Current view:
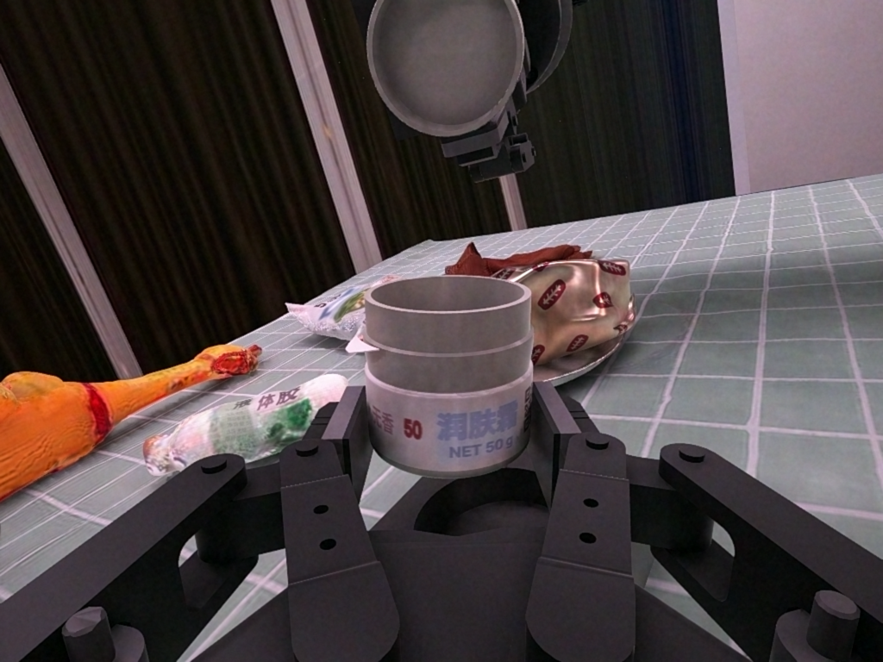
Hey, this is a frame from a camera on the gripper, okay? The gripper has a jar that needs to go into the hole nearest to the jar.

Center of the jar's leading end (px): (449,438)
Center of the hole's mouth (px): (490,515)
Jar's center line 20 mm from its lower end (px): (448,377)
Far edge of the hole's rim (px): (477,471)
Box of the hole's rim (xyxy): [413, 467, 570, 578]
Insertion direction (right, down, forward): [0.24, 0.92, 0.30]
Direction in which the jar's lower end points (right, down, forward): [0.02, 0.95, 0.30]
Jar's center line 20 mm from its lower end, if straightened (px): (433,379)
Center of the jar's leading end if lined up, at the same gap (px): (469,435)
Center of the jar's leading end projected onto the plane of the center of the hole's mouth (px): (470,517)
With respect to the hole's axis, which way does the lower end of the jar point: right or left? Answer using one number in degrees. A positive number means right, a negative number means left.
-13
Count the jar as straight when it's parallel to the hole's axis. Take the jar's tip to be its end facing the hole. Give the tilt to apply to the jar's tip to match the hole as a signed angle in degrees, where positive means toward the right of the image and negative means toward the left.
+13°
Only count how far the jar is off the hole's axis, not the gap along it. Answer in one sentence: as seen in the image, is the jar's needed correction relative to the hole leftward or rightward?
Its needed correction is rightward.
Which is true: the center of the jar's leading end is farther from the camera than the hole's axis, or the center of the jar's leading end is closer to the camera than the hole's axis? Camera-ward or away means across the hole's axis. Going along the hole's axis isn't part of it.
Farther
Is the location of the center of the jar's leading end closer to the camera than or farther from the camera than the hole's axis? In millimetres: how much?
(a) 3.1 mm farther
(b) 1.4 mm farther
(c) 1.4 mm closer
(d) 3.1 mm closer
b
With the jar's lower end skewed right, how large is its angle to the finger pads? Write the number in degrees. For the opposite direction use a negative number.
0
